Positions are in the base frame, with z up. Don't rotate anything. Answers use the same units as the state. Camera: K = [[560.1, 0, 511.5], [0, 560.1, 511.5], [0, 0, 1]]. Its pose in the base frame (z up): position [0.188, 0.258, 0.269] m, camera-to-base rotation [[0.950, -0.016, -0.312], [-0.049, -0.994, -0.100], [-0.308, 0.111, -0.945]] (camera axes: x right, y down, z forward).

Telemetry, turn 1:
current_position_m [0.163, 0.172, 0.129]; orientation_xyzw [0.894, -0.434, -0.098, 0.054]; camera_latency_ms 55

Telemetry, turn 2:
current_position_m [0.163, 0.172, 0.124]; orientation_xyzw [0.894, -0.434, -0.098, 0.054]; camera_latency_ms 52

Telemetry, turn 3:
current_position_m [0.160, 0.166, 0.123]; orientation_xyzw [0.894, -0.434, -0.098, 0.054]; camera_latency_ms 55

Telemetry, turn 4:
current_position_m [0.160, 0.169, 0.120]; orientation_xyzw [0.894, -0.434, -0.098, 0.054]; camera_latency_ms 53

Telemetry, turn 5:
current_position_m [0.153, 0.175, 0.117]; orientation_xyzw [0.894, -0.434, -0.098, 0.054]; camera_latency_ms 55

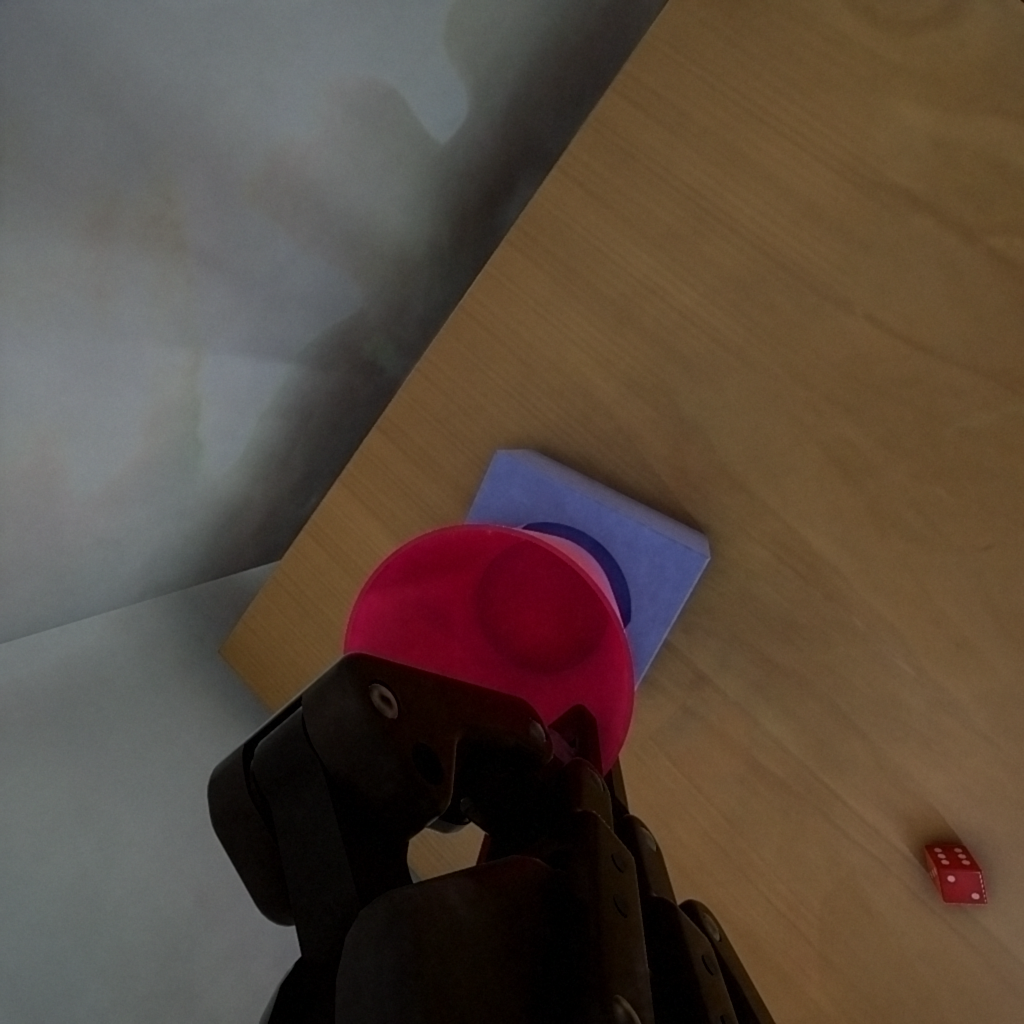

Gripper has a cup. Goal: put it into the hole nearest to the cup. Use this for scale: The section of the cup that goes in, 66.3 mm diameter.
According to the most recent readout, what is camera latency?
55 ms

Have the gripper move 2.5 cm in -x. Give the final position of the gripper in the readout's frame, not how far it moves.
[0.128, 0.175, 0.117]

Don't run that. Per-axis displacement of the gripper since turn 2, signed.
[-0.010, 0.003, -0.007]
